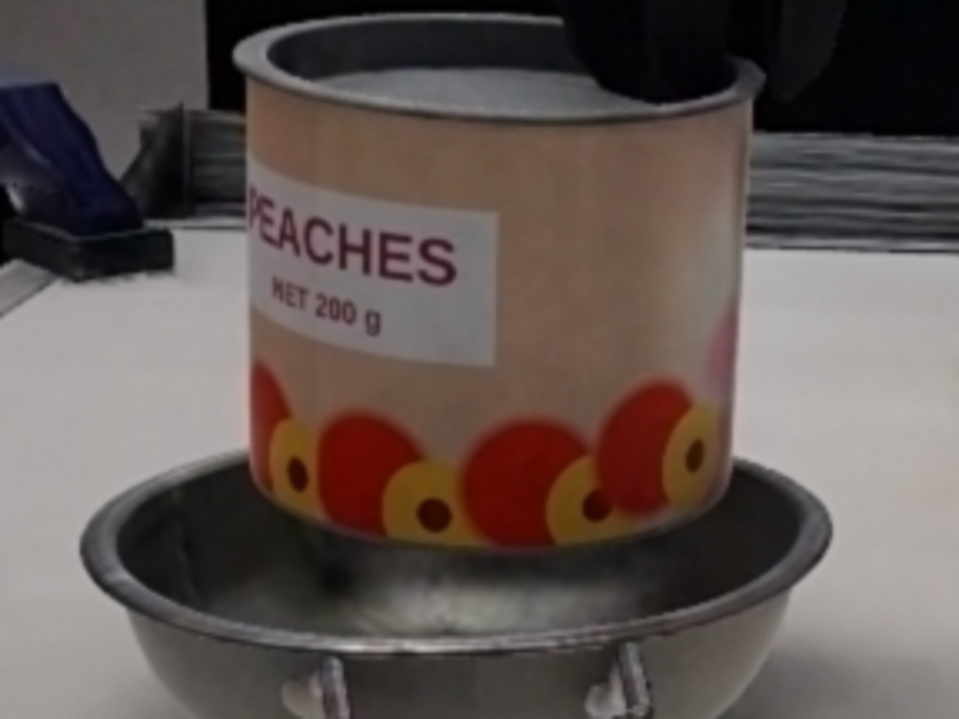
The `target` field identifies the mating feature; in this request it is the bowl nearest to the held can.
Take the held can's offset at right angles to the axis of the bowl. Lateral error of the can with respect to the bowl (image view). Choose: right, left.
Right
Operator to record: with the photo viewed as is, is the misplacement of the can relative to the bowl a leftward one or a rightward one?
Rightward
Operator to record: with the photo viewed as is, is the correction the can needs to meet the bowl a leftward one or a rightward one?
Leftward
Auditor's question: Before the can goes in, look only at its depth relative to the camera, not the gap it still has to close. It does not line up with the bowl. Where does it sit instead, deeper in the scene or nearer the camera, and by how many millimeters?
Deeper in the scene, 3.3 mm
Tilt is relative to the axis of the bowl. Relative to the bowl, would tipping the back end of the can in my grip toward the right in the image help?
No
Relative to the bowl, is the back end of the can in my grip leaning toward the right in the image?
Yes
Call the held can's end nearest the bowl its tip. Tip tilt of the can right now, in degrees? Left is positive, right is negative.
+2.2°
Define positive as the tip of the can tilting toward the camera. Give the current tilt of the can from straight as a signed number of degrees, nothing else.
-3.7
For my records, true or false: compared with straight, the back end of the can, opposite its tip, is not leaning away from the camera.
True
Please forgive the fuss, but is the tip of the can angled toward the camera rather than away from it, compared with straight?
No
